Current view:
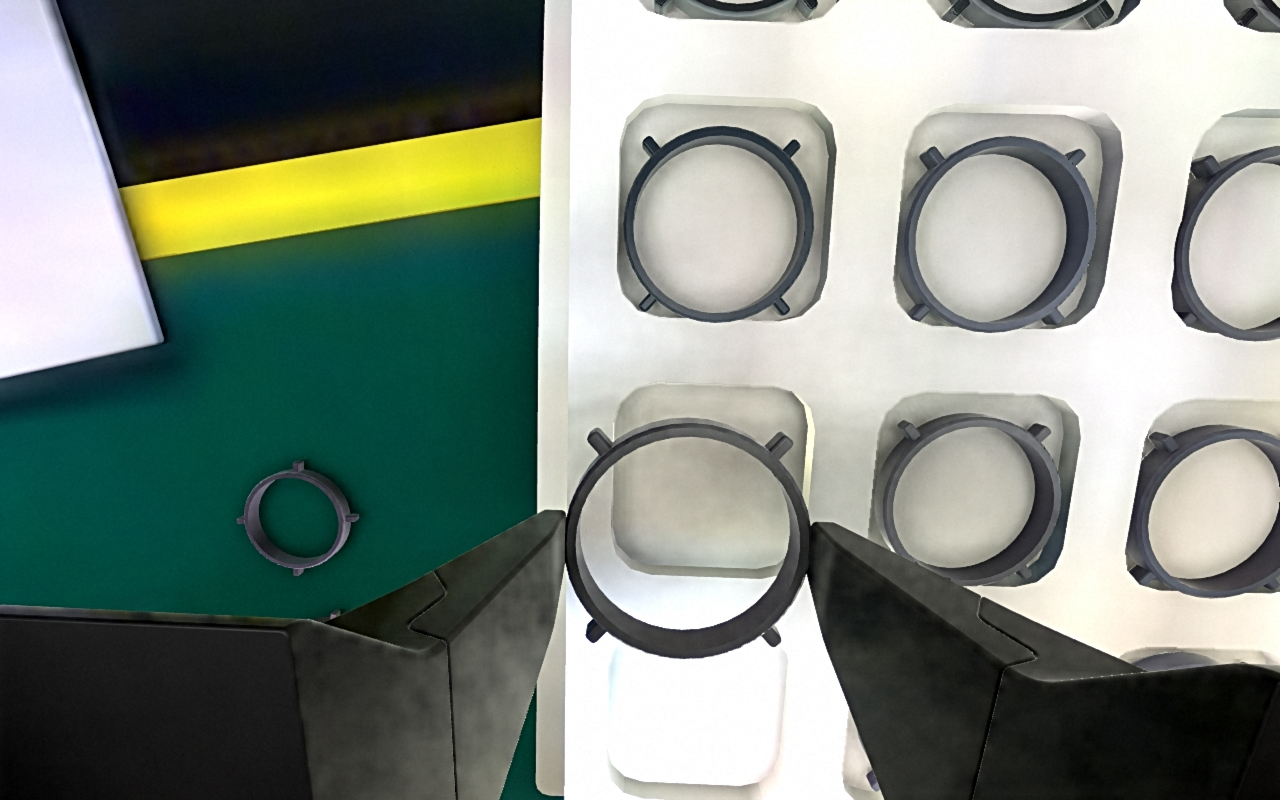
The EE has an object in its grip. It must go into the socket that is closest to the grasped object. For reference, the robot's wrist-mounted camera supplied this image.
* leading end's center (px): (684, 531)
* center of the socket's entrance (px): (710, 482)
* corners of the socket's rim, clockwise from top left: (613, 379), (818, 386), (803, 581), (608, 574)
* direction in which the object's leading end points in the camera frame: [0.00, -0.14, 0.99]
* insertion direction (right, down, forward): [0.01, -0.15, 0.99]
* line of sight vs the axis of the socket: 18 degrees
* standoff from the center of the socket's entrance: 37.5 mm
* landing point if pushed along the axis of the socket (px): (674, 478)
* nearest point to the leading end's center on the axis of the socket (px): (732, 538)
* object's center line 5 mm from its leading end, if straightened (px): (686, 541)

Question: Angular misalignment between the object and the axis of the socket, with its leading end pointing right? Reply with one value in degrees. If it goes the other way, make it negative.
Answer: 0

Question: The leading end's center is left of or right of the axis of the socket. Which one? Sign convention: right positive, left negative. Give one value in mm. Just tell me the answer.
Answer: -8.7

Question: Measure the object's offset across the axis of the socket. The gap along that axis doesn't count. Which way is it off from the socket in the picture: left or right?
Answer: Left

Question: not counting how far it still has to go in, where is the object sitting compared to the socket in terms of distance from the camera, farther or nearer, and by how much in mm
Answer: nearer, 3.9 mm
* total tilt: 0 degrees
